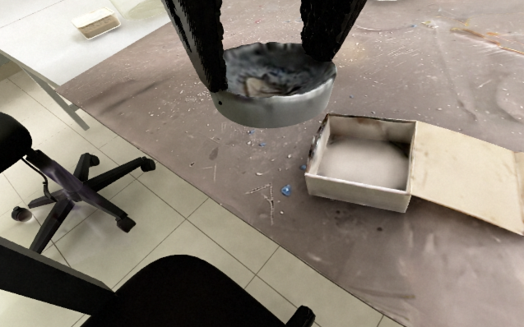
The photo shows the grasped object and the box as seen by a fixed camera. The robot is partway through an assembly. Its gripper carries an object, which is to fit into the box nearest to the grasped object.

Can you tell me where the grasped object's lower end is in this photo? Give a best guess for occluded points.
(270, 97)
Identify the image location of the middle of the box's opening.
(363, 147)
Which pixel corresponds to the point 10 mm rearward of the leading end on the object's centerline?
(269, 74)
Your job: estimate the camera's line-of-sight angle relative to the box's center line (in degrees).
43.8
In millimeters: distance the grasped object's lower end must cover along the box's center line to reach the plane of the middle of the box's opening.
45 mm
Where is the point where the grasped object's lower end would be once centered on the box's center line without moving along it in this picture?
(369, 73)
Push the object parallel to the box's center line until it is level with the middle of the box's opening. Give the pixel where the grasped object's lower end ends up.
(287, 165)
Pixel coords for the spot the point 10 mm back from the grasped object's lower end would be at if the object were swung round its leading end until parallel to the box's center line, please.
(265, 76)
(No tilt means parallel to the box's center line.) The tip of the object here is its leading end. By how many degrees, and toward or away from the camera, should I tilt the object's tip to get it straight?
6.2 degrees, away from the camera.
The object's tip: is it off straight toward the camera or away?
Toward, by 6.2°.
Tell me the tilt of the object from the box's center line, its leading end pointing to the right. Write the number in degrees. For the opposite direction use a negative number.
-9.1
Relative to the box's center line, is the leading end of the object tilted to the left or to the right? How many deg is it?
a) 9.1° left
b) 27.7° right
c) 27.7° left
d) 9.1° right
a
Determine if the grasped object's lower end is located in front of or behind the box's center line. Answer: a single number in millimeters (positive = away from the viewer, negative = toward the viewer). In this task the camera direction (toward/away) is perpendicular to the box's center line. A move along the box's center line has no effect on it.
-8
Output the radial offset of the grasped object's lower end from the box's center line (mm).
43
